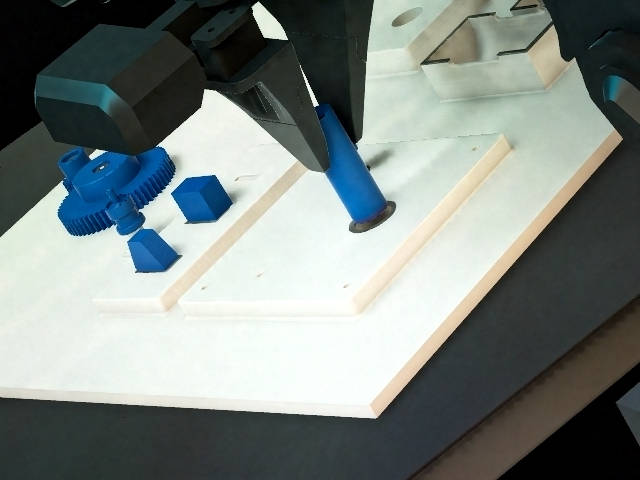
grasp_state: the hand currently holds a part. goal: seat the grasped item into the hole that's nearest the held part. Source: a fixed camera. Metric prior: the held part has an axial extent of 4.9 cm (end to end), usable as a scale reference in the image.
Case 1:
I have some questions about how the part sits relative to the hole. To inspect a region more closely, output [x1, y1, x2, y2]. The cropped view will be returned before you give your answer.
[280, 100, 450, 270]
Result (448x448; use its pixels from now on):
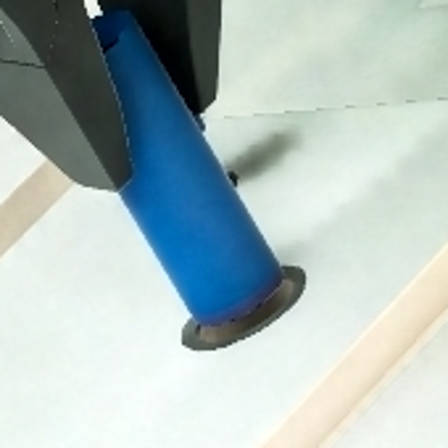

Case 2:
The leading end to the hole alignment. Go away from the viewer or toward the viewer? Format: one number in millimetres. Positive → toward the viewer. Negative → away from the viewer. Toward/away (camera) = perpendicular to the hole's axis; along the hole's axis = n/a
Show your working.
Leading end at (239, 297), hole at (244, 308)
Gap along the axis ≈ 0.2 mm
Pushed straight in, it lands at (240, 298)
Its miss has a component of 10.5 px away from the viewer
Scale that way ≈ 2.49 px/mm
Offset = 10.5 / 2.49 = 4.2 mm
Answer: 4.2

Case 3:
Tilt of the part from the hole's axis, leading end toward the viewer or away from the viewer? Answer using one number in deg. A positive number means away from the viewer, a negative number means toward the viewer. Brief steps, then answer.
Leading end at (239, 297)
30 mm back along its center line: (147, 141)
If it were straight, that would be at (148, 141)
The difference has a component of 0.1 px away from the viewer
At about 2.32 px/mm, that's 0.1 / 2.32 = 0.0 mm
Its top leans asin(0.0 / 30) = 0° that way
Answer: 0

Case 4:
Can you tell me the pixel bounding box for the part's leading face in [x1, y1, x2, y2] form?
[194, 265, 285, 328]

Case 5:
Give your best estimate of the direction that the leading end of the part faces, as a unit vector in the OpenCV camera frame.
[0.48, 0.79, 0.38]

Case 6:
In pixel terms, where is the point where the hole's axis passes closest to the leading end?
(244, 306)
